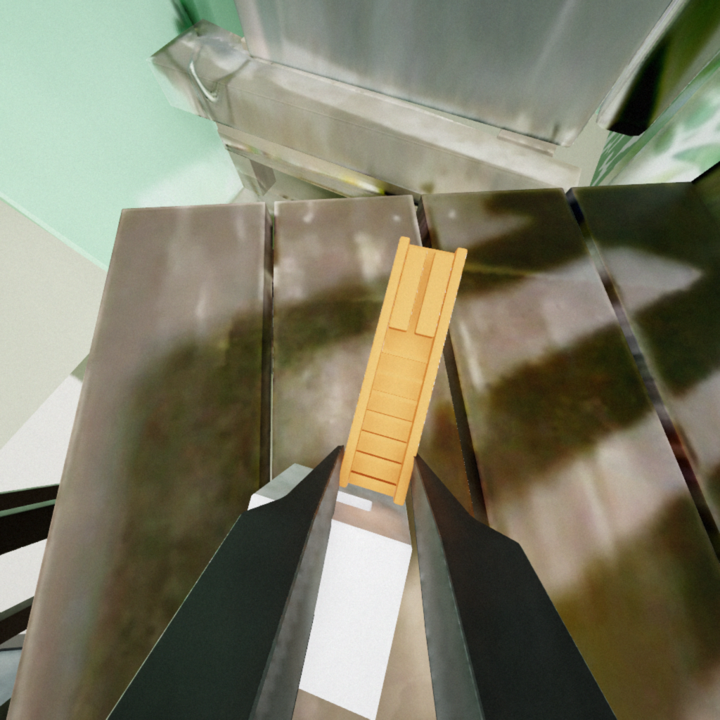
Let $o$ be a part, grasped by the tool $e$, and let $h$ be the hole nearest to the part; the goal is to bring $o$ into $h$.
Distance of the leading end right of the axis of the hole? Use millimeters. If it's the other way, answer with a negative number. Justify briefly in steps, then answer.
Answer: Leading end at (369, 491), hole at (338, 495)
Gap along the axis ≈ 3.8 mm
Pushed straight in, it lands at (366, 505)
Its miss has a component of 29.8 px right
Scale that way ≈ 3.56 px/mm
Offset = 29.8 / 3.56 = 8.4 mm
So: 8.4

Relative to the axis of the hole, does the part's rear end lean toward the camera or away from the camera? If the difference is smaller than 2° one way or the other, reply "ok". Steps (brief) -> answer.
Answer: If it were straight, the part would be seen about 70° from end-on
It's seen about 66° from end-on
Its rear end leans 70 - 66 = 4° toward the camera, so its leading end points away from the camera
So: Toward

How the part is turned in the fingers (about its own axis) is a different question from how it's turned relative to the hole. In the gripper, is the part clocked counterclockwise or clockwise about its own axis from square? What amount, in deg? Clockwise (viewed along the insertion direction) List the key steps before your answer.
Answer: Across its leading end, its midline runs from (337, 481) to (403, 501)
Square in the fingers, that would run from (337, 481) to (402, 501)
So it's rolled about 2° clockwise
So: Clockwise, 2°

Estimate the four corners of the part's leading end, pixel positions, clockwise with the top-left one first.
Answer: (339, 477), (402, 496), (403, 507), (335, 485)

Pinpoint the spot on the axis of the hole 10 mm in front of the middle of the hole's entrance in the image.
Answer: (346, 460)

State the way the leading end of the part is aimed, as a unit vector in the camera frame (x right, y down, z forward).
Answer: [-0.25, 0.97, -0.03]

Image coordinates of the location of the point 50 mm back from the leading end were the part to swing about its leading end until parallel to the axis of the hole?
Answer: (409, 322)
